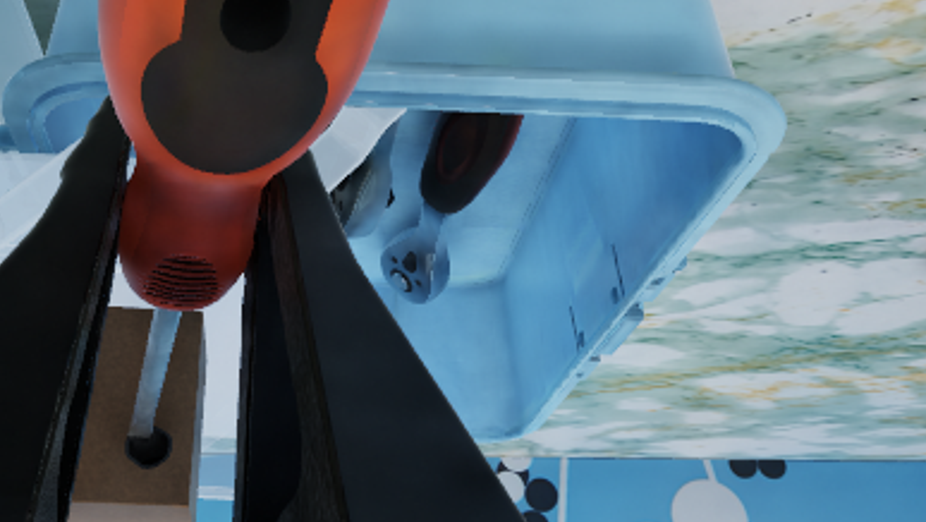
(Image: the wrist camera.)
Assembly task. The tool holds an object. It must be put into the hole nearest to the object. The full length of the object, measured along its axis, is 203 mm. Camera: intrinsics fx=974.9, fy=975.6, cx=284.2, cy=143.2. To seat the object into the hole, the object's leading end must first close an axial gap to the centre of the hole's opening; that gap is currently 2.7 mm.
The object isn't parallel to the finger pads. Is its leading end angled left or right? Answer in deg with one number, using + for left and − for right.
1
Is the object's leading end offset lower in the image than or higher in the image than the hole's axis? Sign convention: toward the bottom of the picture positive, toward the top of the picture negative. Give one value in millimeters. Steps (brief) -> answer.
Leading end at (137, 440), hole at (148, 445)
Gap along the axis ≈ 2.7 mm
Pushed straight in, it lands at (138, 442)
Its miss has a component of 2.9 px toward the top of the picture
Scale that way ≈ 3.97 px/mm
Offset = 2.9 / 3.97 = 0.7 mm
So: -0.7
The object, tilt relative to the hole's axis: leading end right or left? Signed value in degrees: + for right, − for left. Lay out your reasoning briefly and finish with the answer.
Leading end at (137, 440)
50 mm back along its center line: (153, 369)
If it were straight, that would be at (117, 383)
The difference has a component of 34.7 px right
At about 4.73 px/mm, that's 34.7 / 4.73 = 7.3 mm
Its rear end leans asin(7.3 / 50) = 8° that way, so its leading end points left
So: -8
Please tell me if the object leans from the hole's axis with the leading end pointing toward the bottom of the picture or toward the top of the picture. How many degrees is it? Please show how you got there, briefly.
Leading end at (137, 440)
50 mm back along its center line: (153, 369)
If it were straight, that would be at (117, 383)
The difference has a component of 15.4 px toward the top of the picture
At about 4.65 px/mm, that's 15.4 / 4.65 = 3.3 mm
Its rear end leans asin(3.3 / 50) = 4° that way, so its leading end points toward the bottom of the picture
So: down, 4°
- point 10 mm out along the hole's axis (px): (145, 436)
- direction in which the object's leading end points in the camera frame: [-0.19, 0.55, 0.81]
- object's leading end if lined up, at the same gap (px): (147, 443)
